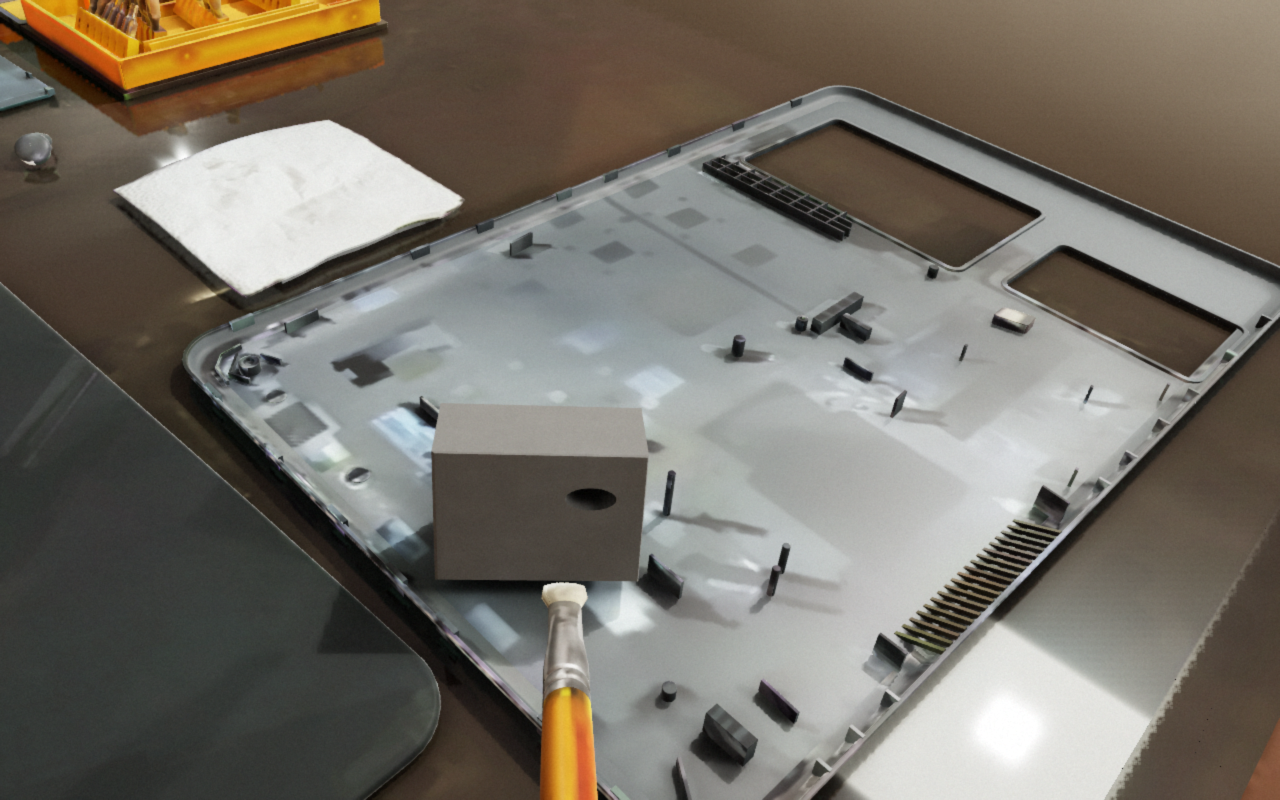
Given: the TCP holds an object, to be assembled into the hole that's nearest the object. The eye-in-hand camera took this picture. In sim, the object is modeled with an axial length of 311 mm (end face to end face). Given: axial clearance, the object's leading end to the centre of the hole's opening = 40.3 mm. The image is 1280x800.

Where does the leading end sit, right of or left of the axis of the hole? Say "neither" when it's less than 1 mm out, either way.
Left
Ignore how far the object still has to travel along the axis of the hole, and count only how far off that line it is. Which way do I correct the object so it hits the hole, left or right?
right
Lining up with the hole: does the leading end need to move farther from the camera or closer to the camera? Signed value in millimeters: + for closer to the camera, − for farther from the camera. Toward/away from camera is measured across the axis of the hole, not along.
-5
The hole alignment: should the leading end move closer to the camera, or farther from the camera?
Farther
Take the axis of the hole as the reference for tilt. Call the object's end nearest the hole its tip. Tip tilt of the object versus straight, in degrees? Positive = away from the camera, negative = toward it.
+8.5°
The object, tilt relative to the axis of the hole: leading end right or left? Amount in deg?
0.3° left
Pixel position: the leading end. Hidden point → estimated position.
[564, 583]
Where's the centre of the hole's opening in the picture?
[590, 499]
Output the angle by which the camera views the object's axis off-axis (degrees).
29.7
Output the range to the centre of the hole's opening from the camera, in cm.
26.9 cm
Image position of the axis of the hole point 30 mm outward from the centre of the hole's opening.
[595, 571]
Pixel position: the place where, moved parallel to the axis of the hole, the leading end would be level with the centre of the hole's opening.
[562, 483]
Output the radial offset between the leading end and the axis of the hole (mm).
9
